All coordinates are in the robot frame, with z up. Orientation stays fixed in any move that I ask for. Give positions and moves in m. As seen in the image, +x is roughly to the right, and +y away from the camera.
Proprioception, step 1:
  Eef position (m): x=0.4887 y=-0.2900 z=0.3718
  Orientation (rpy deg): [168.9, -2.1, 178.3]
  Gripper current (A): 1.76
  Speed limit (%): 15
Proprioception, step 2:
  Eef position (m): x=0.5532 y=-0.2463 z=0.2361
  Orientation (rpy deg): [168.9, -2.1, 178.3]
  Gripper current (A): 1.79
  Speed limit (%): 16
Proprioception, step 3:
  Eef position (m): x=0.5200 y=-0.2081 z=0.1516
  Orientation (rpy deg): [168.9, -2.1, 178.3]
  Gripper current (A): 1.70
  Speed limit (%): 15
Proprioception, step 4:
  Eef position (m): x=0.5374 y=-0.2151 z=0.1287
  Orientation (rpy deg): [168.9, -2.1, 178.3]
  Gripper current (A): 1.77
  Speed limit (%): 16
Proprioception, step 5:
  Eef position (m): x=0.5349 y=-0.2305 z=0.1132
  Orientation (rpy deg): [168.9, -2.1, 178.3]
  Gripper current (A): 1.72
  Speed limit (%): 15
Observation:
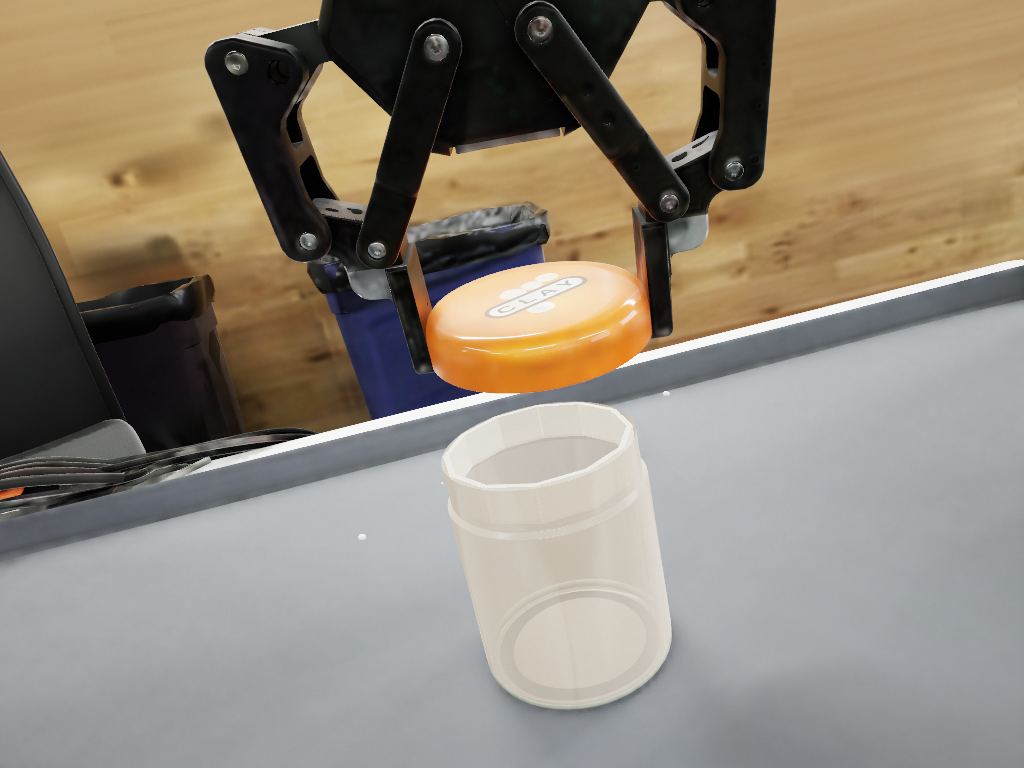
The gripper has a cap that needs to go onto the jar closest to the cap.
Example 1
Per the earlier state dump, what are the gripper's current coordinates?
x=0.5349 y=-0.2305 z=0.1132

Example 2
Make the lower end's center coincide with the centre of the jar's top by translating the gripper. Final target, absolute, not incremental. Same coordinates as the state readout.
x=0.5271 y=-0.2317 z=0.0788

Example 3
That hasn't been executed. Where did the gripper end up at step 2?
x=0.5532 y=-0.2463 z=0.2361

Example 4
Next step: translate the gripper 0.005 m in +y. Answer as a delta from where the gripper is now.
x=0.0000 y=0.0050 z=0.0000
